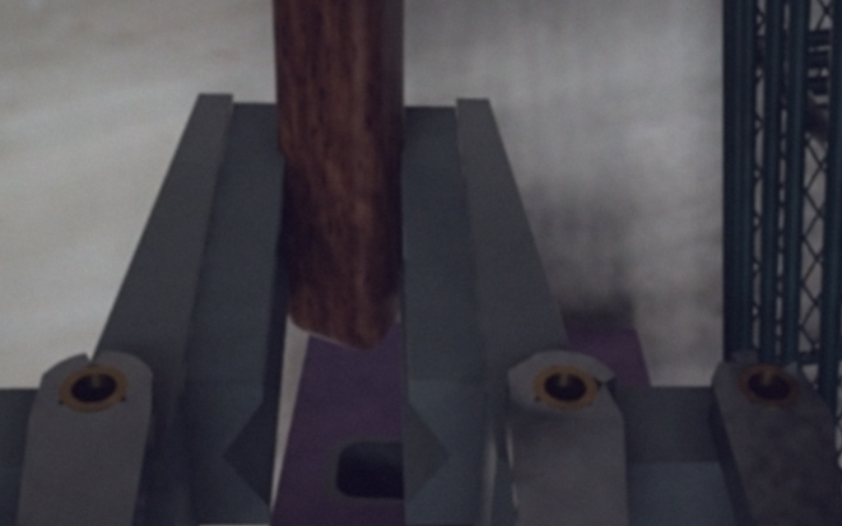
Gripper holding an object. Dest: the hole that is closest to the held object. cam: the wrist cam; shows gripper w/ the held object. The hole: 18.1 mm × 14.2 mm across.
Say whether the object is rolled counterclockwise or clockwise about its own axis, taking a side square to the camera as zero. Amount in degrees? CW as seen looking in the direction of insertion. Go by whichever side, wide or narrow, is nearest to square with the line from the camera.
Clockwise, 30°
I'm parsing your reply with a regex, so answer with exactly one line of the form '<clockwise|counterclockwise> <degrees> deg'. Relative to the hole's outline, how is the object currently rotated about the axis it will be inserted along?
clockwise 25 deg
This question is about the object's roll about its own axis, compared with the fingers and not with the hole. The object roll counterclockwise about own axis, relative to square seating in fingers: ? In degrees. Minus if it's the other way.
-29
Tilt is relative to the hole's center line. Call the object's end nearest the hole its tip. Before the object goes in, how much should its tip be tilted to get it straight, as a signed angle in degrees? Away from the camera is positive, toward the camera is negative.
-10°
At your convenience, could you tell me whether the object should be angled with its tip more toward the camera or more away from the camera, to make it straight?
Toward
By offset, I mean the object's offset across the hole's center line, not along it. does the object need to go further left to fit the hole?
no
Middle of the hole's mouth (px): (397, 469)
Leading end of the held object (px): (343, 328)
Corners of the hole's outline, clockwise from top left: (341, 441), (457, 443), (457, 500), (333, 497)
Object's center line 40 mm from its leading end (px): (339, 73)
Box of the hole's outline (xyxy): [333, 441, 457, 500]
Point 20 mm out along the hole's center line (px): (399, 354)
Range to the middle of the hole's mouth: 19.1 cm
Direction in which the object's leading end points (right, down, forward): [-0.05, 0.81, 0.58]
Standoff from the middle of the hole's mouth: 24.5 mm
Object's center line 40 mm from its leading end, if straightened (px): (340, 52)
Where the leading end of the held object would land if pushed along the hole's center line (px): (344, 472)
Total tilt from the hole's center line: 10°
